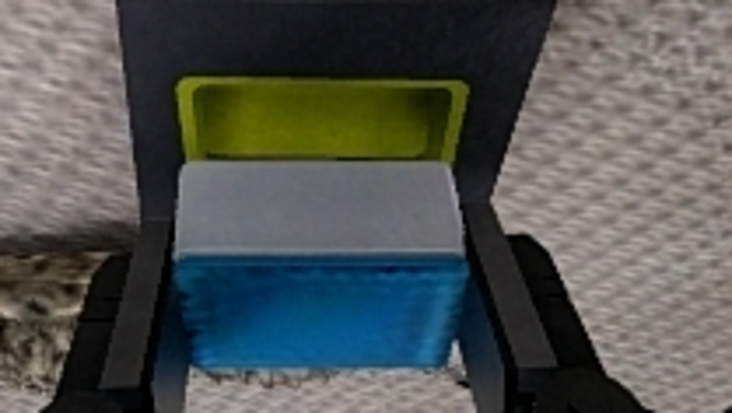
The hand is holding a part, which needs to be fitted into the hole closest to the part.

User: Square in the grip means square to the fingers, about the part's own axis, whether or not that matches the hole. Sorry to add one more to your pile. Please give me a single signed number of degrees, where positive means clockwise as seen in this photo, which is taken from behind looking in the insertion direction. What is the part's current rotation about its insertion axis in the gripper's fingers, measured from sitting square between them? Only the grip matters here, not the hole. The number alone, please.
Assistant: 5
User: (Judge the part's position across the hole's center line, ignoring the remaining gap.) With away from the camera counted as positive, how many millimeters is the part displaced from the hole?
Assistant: -2.9 mm
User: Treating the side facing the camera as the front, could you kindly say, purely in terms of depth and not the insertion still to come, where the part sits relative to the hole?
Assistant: In front of it
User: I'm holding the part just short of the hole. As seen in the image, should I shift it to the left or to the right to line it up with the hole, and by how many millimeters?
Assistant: To the right, 1.9 mm
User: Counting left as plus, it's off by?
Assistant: 1.9 mm
